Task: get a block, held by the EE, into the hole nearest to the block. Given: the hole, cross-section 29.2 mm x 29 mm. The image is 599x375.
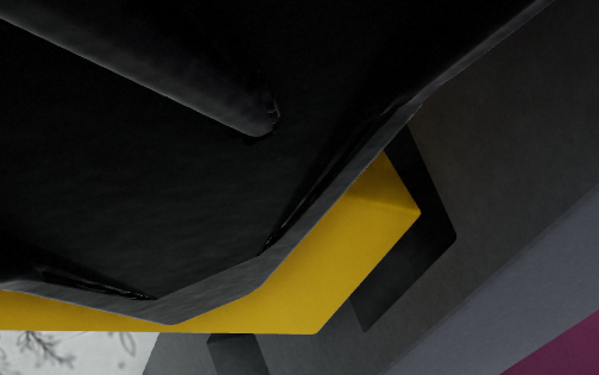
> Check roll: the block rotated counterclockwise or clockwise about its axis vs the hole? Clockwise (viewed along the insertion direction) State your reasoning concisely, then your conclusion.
Across its leading end, its midline runs from [284, 269] to [382, 143]
Matched to the hole, that would run from [279, 255] to [389, 157]
So it's rolled about 11° counterclockwise
So: counterclockwise

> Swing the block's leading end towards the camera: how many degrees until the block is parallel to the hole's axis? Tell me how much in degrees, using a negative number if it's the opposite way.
+13

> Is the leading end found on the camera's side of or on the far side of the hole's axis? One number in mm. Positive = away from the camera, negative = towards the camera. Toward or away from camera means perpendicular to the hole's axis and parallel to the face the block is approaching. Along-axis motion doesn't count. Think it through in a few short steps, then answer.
Leading end at [330, 210], hole at [367, 203]
Gap along the axis ≈ 6.2 mm
Pushed straight in, it lands at [367, 206]
Its miss has a component of 1.0 px away from the camera
Scale that way ≈ 3.71 px/mm
Offset = 1.0 / 3.71 = 0.3 mm
So: +0.3

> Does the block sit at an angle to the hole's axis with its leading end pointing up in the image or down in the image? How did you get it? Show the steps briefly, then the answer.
Leading end at [330, 210]
10 mm back along its center line: [273, 199]
If it were straight, that would be at [265, 217]
The difference has a component of 16.9 px up in the image
At about 7.87 px/mm, that's 16.9 / 7.87 = 2.1 mm
Its back end leans asin(2.1 / 10) = 12° that way, so its leading end points down in the image
So: down

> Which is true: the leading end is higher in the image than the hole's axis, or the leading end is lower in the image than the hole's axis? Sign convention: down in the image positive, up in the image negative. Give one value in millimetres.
+0.5
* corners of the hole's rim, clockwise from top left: [372, 46], [458, 238], [363, 334], [299, 176]
